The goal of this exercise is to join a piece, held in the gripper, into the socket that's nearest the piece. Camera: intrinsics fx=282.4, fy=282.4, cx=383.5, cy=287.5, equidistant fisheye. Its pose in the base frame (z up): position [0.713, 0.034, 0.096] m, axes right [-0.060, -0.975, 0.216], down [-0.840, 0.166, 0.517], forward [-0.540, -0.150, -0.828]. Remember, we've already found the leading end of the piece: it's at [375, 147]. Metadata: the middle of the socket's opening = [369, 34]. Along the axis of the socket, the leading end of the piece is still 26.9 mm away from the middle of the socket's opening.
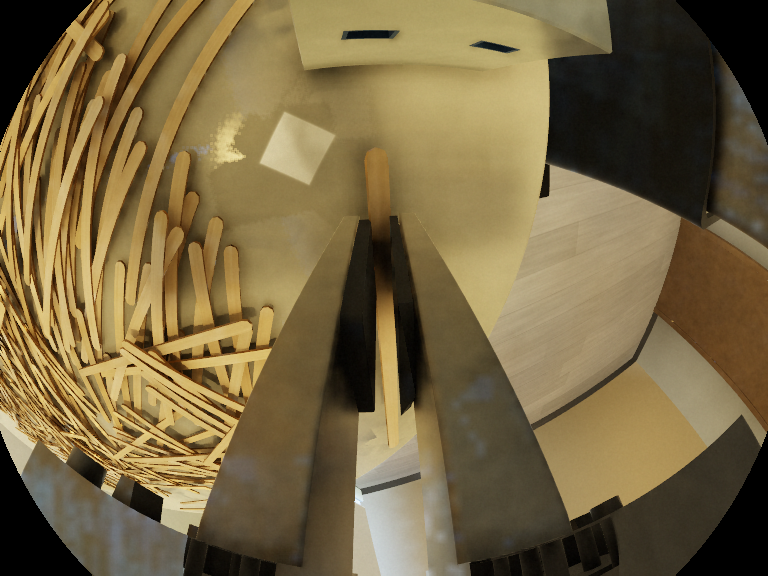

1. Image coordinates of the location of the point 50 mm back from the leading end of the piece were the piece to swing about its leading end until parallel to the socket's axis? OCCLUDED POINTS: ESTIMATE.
[387, 318]
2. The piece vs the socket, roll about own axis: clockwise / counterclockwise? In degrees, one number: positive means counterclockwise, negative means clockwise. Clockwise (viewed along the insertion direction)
-15
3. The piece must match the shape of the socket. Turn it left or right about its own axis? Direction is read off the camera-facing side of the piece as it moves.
Left
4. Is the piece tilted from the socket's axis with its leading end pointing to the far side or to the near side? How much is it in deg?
Far side, 1°
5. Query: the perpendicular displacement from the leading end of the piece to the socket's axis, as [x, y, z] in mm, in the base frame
[0.0, 0.3, 3.9]
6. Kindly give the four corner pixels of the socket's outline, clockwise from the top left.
[348, 31], [394, 31], [388, 38], [346, 38]
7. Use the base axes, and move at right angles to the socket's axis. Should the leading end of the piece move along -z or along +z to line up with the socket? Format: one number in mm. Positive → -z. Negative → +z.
-4
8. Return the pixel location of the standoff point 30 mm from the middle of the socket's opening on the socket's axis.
[378, 162]
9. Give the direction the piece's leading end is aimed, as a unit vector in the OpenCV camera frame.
[-0.05, -0.85, -0.53]
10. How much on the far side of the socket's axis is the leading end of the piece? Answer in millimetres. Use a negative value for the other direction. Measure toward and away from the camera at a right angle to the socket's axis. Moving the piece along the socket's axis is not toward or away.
4
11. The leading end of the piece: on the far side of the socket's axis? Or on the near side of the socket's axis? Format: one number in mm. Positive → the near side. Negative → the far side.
-4
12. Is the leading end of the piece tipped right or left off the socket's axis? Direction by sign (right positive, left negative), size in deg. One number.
1
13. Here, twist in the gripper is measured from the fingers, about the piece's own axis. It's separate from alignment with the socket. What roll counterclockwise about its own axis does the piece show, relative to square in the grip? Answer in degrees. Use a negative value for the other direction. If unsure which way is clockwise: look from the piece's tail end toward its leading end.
-27
